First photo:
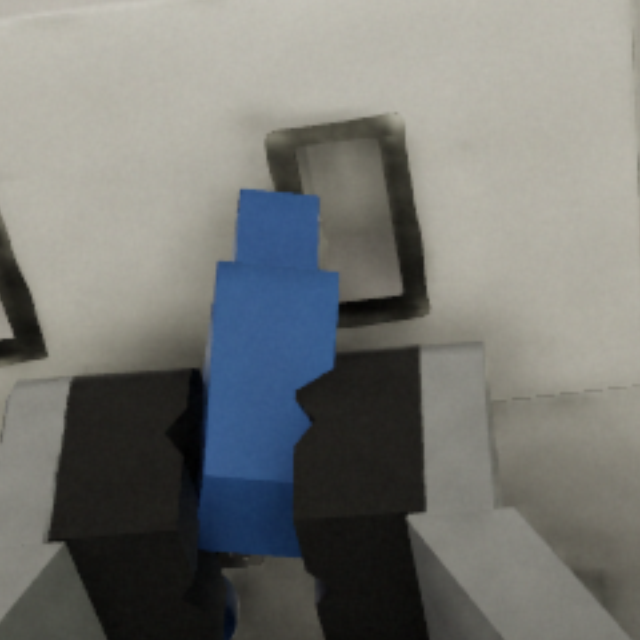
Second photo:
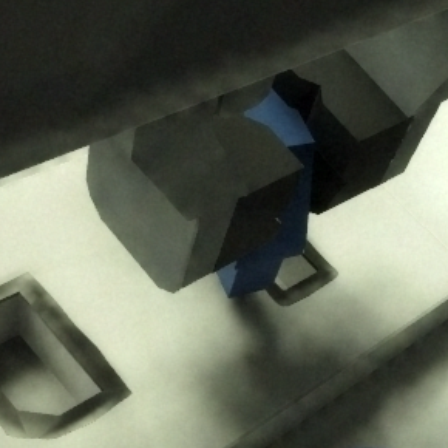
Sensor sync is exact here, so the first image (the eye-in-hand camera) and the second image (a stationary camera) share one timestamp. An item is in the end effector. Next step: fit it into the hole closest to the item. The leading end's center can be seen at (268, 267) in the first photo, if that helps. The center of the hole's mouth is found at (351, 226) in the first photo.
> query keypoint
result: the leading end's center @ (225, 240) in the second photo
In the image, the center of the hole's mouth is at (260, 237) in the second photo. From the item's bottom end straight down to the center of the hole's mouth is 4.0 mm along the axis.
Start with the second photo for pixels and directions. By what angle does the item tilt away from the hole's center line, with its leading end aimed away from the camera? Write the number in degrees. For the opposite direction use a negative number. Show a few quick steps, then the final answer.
Leading end at (225, 240)
20 mm back along its center line: (254, 149)
If it were straight, that would be at (250, 139)
The difference has a component of 7.6 px nearer to the camera
At about 5.49 px/mm, that's 7.6 / 5.49 = 1.4 mm
Its rear end leans asin(1.4 / 20) = 4° that way, so its leading end points further from the camera
So: +4
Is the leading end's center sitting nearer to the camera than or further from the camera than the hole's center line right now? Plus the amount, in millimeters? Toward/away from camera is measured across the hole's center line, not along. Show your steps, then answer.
The second photo: leading end at (225, 240), hole at (260, 237)
The first photo: leading end at (268, 267), hole at (351, 226)
Let g be the gap along the axis, d the offset away from the second photo's camera, and s the offset to the right in the second photo
s ≈ -4.7 mm
In the second photo it looks -1.7 mm out along the axis: 0.66 g + 0.75 d + 0.02 s = -1.7
In the first photo it looks 3.2 mm out along the axis: 0.65 g - 0.55 d + 0.53 s = 3.2
Solving: g = 4.0 mm, d = -5.6 mm
So: 5.6 mm nearer
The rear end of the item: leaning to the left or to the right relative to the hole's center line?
right
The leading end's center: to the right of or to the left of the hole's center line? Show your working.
Leading end at (225, 240), hole at (260, 237)
Gap along the axis ≈ 4.0 mm
Pushed straight in, it lands at (221, 257)
Its miss has a component of 32.5 px to the left
Scale that way ≈ 6.99 px/mm
Offset = 32.5 / 6.99 = 4.6 mm
So: left
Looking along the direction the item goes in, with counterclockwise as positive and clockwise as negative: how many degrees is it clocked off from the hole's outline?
-16°
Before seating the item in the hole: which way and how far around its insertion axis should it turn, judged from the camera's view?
counterclockwise 16°
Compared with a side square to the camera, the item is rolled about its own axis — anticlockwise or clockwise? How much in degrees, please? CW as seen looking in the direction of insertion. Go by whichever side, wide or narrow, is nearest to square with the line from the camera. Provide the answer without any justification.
35° anticlockwise
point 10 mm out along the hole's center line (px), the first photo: (353, 305)
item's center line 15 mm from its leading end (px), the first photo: (262, 402)
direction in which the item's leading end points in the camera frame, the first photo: [0.02, -0.70, 0.71]
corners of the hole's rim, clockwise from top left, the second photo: (199, 204), (238, 186), (320, 270), (283, 291)
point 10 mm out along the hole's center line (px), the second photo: (273, 192)
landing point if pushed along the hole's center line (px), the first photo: (268, 237)
